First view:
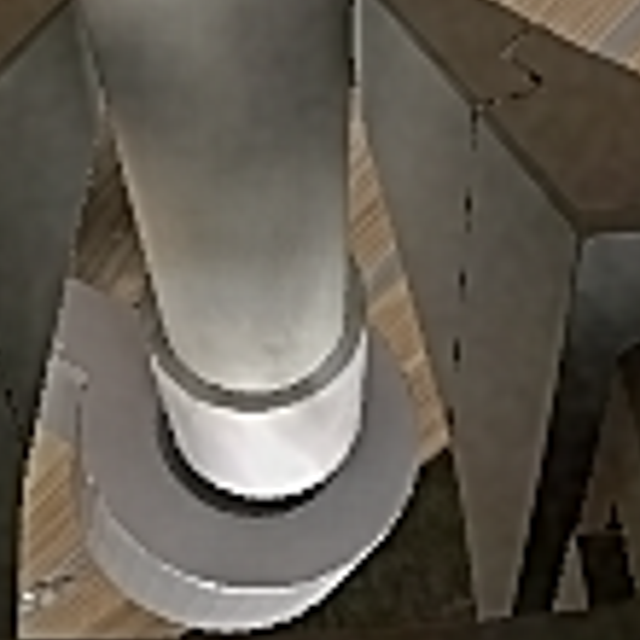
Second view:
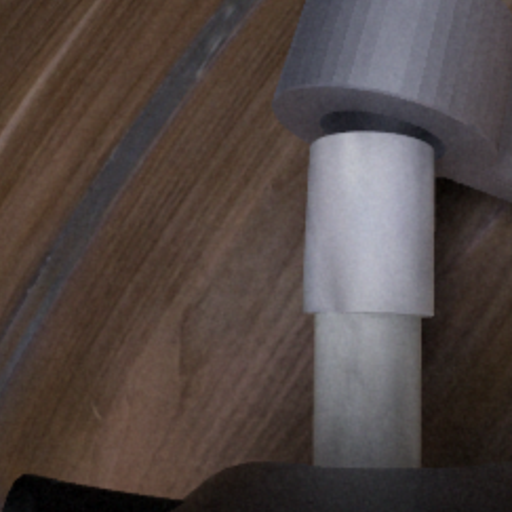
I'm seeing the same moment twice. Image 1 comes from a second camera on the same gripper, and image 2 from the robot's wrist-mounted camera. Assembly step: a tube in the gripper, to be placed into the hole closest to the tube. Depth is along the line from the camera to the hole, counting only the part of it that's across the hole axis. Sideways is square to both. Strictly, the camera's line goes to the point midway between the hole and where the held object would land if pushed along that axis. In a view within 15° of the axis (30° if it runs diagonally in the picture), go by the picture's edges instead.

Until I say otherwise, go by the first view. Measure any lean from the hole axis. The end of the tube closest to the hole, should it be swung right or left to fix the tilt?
It should be swung left.
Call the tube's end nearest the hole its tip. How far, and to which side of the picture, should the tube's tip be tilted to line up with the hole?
11° to the left
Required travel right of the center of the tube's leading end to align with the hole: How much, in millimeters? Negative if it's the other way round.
-1
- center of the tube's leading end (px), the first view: (265, 407)
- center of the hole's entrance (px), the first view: (252, 423)
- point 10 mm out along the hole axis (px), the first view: (261, 404)
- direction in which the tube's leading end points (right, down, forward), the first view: [0.06, 0.54, 0.84]
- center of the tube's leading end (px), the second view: (372, 150)
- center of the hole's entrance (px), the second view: (382, 138)
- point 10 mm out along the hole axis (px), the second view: (373, 173)
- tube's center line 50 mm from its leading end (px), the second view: (367, 338)
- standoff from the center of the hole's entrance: 3 mm
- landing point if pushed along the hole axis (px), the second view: (375, 138)
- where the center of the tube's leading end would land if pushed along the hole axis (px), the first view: (262, 413)
